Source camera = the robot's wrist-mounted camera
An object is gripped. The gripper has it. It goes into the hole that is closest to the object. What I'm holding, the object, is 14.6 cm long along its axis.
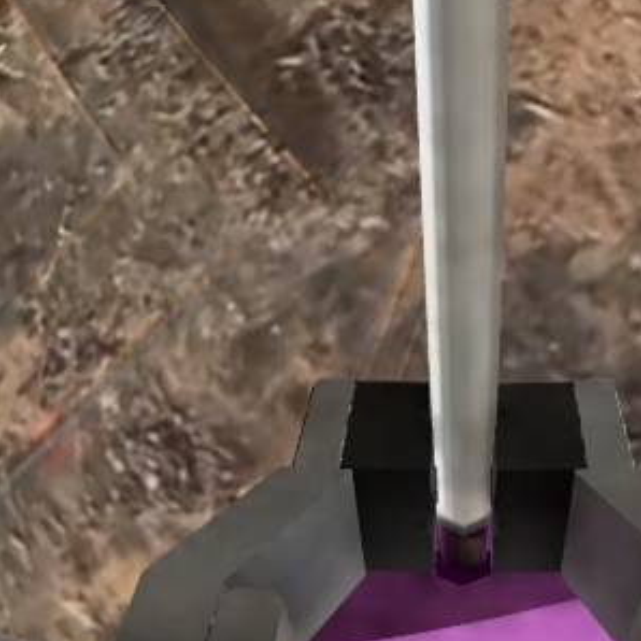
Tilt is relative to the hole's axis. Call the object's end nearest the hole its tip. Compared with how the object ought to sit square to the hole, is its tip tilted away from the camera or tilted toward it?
Away from the camera
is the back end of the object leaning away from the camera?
no
